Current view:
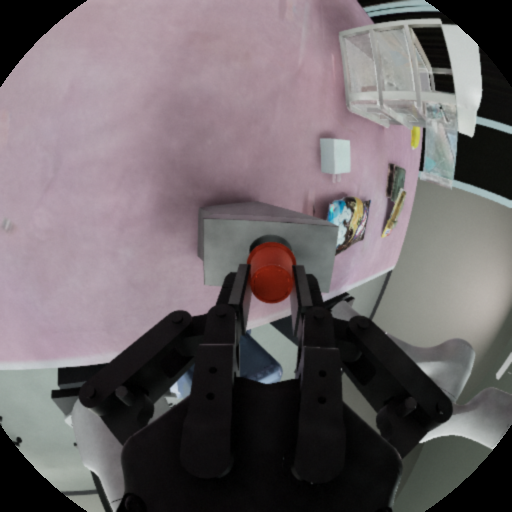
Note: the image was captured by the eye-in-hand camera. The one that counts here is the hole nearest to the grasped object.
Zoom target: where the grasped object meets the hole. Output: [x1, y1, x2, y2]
[210, 220, 310, 320]
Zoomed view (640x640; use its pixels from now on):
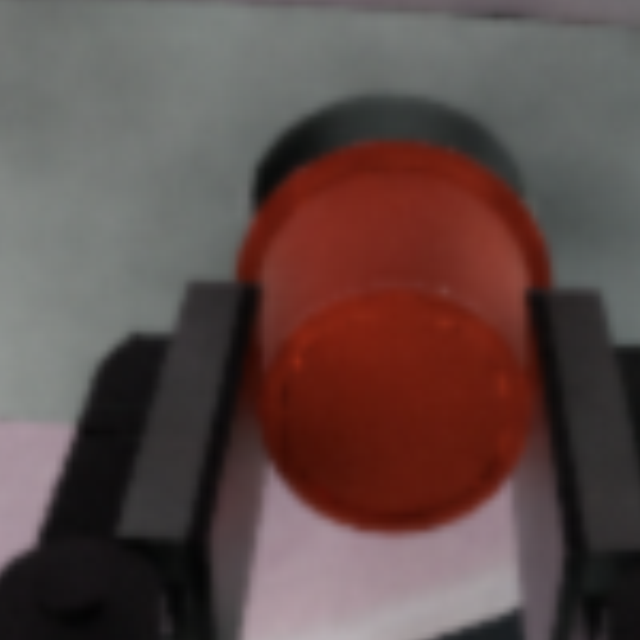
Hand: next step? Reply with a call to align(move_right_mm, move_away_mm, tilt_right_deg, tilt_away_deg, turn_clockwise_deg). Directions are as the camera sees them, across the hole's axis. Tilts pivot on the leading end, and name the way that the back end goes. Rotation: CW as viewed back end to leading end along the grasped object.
align(-0.5, -0.3, 0, -1, 0)
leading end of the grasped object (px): [393, 292]
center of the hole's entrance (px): [387, 242]
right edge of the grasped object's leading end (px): [551, 289]
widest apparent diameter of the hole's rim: 301 px
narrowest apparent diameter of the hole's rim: 286 px
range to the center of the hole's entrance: 14.8 cm
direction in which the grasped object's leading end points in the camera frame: [0.07, -0.31, 0.95]
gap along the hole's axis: 15.9 mm
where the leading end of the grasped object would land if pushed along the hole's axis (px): [392, 244]
